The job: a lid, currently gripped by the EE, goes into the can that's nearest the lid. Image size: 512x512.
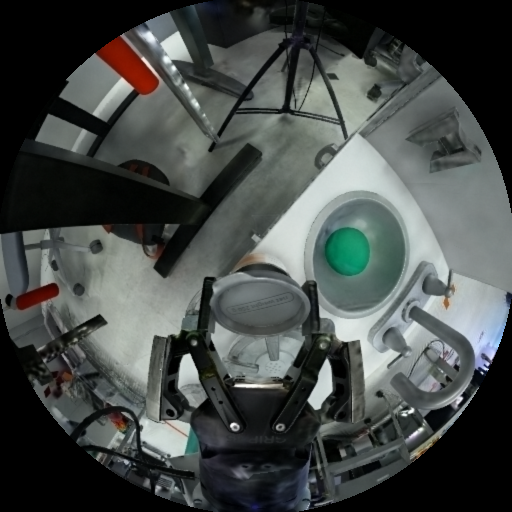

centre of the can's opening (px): [259, 299]
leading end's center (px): [259, 303]
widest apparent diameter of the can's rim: 73 px
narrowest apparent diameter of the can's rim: 67 px
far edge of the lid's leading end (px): [259, 325]
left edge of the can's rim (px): [222, 298]
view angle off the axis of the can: 23°
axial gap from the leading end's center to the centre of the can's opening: 26.4 mm
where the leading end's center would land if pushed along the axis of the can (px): [260, 290]
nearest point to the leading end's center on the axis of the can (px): [258, 314]

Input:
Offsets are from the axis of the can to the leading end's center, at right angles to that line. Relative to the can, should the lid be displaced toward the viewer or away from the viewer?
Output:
Away from the viewer

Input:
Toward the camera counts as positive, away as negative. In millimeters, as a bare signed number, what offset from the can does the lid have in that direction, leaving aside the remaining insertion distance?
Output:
8.4

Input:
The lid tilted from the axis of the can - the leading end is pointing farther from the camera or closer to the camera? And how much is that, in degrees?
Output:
28° closer

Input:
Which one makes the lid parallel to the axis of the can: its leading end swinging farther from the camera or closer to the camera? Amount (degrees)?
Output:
28° farther
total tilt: 28°
